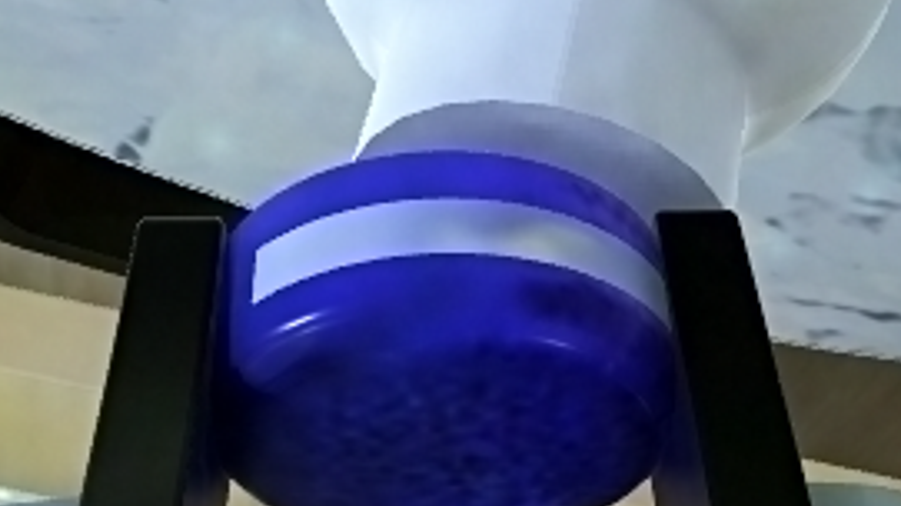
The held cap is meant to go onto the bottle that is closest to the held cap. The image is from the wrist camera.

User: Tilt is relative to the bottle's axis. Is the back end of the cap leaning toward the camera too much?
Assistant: Yes

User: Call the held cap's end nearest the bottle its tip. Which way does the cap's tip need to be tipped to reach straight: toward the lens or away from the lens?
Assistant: Toward the lens, by 3.2°.

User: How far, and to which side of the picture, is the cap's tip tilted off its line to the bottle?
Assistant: 12.6° to the left

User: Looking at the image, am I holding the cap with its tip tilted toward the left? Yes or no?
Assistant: Yes

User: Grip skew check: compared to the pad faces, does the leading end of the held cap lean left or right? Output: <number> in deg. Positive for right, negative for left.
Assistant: 0.3
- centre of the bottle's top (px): [535, 232]
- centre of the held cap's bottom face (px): [442, 291]
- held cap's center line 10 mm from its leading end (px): [443, 389]
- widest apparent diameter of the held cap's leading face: 451 px
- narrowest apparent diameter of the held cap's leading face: 258 px
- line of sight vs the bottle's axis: 54.4°
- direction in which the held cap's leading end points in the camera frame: [-0.04, -0.74, 0.67]
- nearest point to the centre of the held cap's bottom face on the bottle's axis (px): [520, 306]
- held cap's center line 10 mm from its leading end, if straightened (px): [417, 388]
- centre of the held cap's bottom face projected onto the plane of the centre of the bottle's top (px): [460, 218]
